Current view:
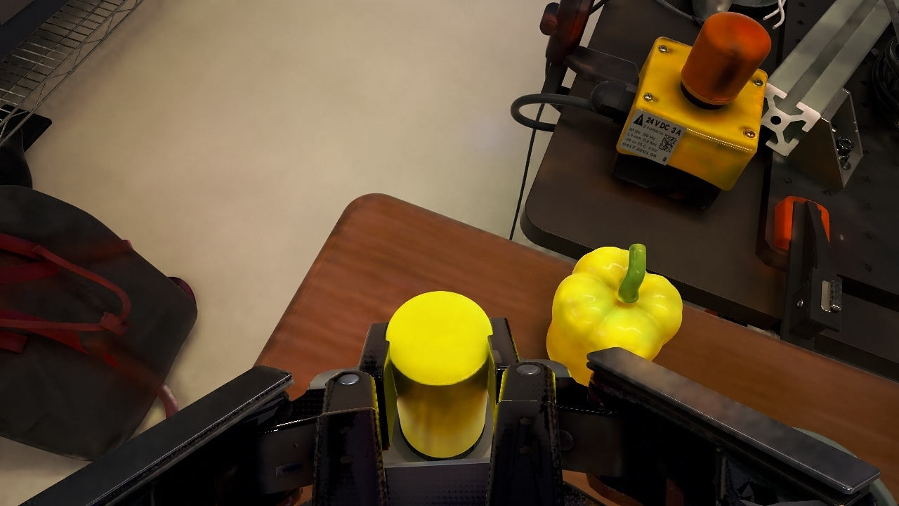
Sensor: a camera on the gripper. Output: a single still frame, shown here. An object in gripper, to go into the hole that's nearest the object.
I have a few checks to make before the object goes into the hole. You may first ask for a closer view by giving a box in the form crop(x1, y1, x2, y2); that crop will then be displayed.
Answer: crop(320, 270, 550, 500)
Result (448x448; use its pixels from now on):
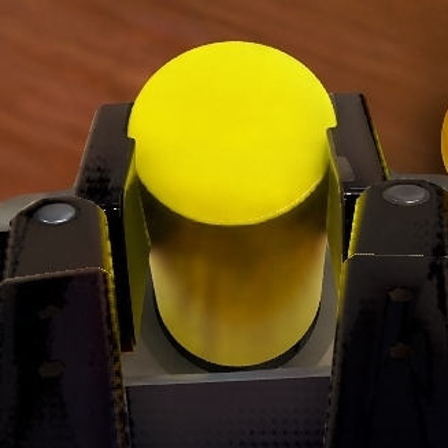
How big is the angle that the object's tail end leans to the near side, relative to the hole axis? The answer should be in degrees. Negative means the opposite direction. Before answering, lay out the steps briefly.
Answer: Bottom at [238, 285]
50 mm back along its center line: [232, 154]
If it were straight, that would be at [275, 176]
The difference has a component of 7.6 px to the far side
At about 6.38 px/mm, that's 7.6 / 6.38 = 1.2 mm
Its tail end leans asin(1.2 / 50) = 1° that way, so its bottom points to the near side
=> -1
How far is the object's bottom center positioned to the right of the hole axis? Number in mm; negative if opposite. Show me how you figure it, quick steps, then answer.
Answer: Bottom at [238, 285], hole at [237, 291]
Gap along the axis ≈ 3.6 mm
Pushed straight in, it lands at [236, 291]
Its miss has a component of 0.9 px left
Scale that way ≈ 5.55 px/mm
Offset = 0.9 / 5.55 = 0.2 mm
=> -0.2
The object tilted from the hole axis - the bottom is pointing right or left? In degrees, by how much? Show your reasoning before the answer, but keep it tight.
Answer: Bottom at [238, 285]
50 mm back along its center line: [232, 154]
If it were straight, that would be at [275, 176]
The difference has a component of 48.4 px left
At about 6.91 px/mm, that's 48.4 / 6.91 = 7.0 mm
Its tail end leans asin(7.0 / 50) = 8° that way, so its bottom points right
=> Right, 8°
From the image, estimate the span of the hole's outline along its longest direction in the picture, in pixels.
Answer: 170 px
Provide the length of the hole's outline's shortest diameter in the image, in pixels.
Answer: 164 px
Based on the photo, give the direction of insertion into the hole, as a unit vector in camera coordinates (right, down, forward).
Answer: [-0.12, 0.53, 0.84]
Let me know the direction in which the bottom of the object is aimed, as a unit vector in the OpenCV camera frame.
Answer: [0.01, 0.59, 0.81]
